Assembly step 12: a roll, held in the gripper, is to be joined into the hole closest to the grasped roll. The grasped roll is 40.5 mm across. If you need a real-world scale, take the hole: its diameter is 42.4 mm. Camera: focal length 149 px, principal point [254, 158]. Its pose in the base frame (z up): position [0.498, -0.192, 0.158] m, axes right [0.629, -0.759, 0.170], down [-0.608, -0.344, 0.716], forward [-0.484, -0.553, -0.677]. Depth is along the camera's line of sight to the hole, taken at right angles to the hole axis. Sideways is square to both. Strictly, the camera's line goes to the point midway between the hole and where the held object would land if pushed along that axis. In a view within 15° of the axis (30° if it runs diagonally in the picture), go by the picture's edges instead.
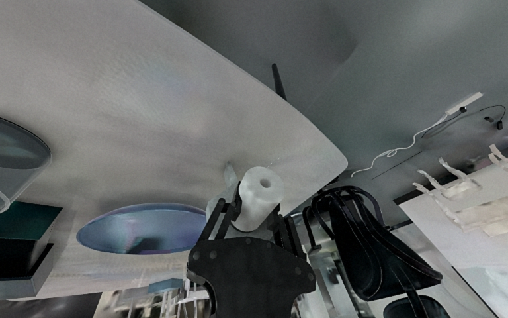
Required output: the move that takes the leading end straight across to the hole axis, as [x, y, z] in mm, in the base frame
[-0.1, 0.4, -0.5]

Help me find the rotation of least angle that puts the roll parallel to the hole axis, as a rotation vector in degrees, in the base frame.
[0, 0, 1]

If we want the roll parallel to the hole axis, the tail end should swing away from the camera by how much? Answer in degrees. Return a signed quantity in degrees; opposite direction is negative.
-1

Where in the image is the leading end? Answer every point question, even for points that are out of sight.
[245, 213]

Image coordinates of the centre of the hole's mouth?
[244, 213]

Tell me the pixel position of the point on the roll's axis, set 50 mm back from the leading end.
[261, 189]

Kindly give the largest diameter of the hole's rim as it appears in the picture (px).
37 px

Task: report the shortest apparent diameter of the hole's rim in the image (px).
33 px

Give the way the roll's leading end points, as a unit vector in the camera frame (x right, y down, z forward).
[-0.34, 0.69, 0.64]

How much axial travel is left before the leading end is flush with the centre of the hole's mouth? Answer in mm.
1 mm

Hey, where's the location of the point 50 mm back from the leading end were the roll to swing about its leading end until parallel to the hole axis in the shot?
[259, 189]

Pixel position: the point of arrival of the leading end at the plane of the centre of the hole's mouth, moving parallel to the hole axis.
[245, 214]
